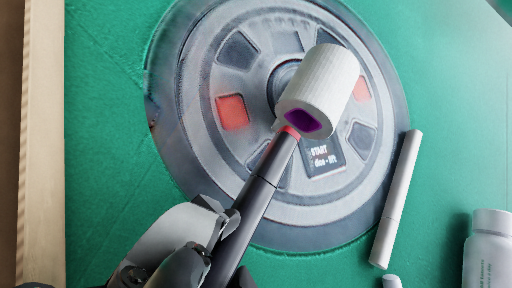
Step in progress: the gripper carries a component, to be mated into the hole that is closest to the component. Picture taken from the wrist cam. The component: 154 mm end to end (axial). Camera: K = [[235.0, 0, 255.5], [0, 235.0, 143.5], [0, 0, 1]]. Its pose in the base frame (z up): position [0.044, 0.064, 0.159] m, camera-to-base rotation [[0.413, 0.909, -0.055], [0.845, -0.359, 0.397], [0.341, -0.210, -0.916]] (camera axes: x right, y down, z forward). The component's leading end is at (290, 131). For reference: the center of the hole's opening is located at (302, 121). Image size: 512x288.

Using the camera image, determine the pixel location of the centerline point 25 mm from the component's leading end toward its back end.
(271, 165)
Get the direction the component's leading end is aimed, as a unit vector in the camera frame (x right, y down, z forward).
[0.47, -0.79, 0.40]
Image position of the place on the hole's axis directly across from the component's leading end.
(295, 133)
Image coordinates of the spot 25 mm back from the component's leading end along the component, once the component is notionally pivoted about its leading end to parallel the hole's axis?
(271, 165)
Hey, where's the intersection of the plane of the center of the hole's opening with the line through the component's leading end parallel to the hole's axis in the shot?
(296, 119)
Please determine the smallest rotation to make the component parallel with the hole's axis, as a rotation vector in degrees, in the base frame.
[2, 1, 1]
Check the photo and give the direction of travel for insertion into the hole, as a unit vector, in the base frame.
[-0.55, 0.83, 0.00]
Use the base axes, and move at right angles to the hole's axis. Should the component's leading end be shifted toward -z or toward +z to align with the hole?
+z
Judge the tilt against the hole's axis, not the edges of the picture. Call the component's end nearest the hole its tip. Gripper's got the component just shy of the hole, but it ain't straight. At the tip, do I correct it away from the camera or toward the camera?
Toward
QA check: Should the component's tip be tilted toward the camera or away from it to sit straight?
The tip should be tilted 2.4° toward the camera.
